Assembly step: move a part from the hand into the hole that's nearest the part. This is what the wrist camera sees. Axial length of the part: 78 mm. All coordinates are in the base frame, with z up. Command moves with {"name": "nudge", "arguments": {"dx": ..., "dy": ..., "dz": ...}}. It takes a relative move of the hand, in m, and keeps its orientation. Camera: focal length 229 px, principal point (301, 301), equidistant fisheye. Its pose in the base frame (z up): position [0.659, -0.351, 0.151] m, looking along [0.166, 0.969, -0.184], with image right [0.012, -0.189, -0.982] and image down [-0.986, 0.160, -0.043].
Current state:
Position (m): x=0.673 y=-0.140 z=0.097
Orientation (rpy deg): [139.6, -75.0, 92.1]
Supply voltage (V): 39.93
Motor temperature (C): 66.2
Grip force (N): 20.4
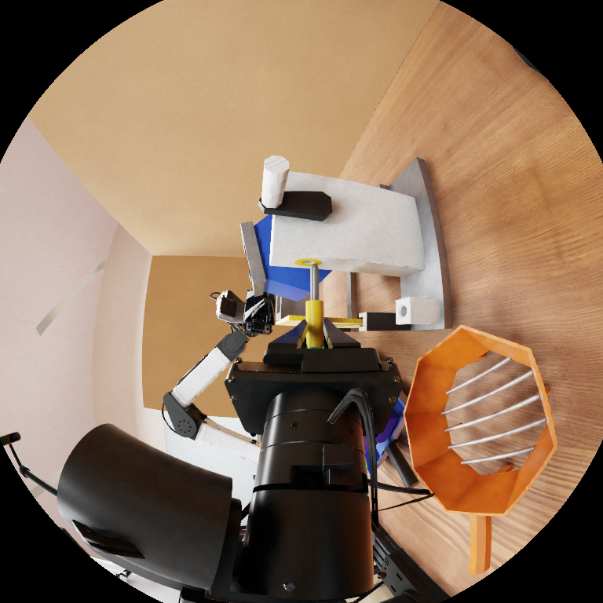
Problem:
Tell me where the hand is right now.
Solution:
x=0.673 y=-0.140 z=0.097
